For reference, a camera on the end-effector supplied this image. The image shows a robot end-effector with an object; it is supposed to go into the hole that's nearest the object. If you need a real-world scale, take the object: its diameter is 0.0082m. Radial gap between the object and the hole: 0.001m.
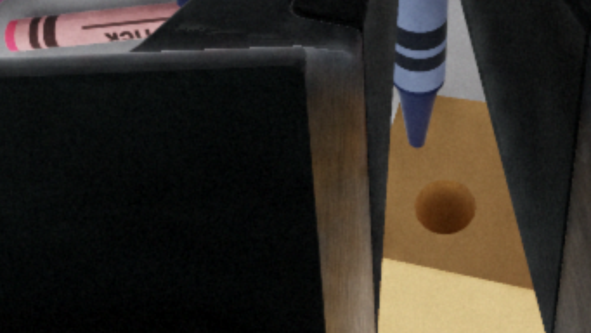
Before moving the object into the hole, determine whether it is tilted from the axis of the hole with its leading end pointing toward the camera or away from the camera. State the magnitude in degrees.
0°
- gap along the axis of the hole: 19.0 mm
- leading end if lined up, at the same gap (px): [432, 123]
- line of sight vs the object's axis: 42°
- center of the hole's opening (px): [445, 206]
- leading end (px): [416, 143]
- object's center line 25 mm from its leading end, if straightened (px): [395, 17]
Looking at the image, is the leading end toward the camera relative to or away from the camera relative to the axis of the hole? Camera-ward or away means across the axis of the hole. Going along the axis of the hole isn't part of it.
toward
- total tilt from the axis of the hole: 7°
